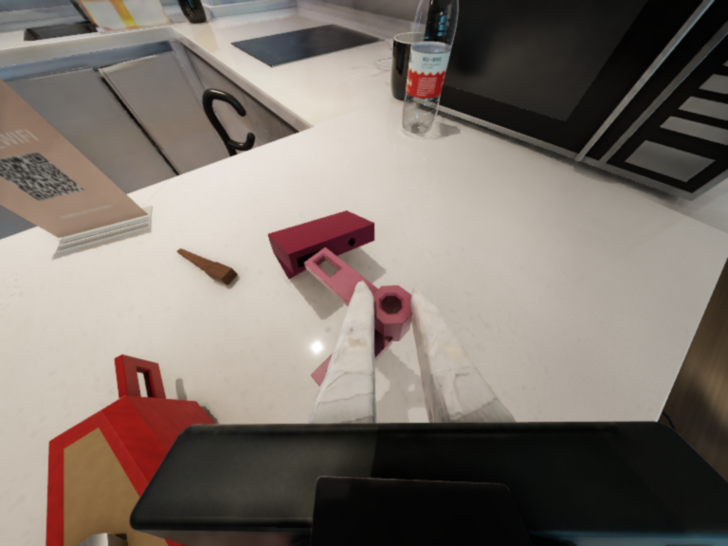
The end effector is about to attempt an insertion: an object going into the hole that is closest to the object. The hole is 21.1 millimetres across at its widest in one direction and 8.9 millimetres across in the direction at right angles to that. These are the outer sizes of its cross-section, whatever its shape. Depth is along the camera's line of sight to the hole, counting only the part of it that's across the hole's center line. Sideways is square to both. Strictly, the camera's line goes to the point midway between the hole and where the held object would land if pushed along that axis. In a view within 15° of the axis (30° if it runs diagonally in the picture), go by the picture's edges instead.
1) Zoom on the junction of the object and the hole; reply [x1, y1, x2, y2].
[230, 150, 390, 310]
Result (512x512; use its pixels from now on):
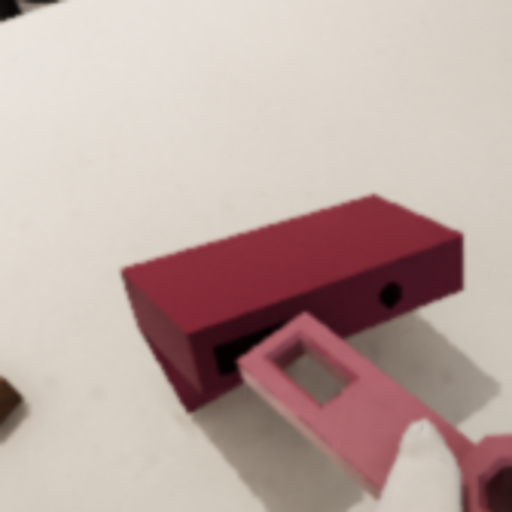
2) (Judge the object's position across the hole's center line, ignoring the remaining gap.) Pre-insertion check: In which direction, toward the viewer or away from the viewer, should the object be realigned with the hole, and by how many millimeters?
Away from the viewer, 9.8 mm
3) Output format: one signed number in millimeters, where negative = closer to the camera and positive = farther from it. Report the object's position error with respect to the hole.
-9.8
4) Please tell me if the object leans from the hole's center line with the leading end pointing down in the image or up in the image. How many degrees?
0°
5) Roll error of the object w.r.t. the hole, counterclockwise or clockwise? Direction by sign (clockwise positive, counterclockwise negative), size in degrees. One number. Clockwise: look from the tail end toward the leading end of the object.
-14
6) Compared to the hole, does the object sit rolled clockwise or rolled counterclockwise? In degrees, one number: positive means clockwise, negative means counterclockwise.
-14
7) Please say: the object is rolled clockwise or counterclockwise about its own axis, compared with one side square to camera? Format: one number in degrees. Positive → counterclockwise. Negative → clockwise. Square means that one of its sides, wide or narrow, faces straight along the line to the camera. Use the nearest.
-19
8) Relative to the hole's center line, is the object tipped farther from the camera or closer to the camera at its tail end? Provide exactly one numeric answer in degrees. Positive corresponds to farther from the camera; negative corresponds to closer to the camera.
14
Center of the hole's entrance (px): (254, 348)
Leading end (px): (274, 345)
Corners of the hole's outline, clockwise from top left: (212, 347), (288, 319), (293, 348), (220, 377)
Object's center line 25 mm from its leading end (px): (346, 405)
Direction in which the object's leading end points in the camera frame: [-0.71, -0.55, 0.45]
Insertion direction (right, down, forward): [-0.62, -0.44, 0.65]
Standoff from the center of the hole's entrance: 18.4 mm
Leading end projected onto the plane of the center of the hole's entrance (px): (239, 316)
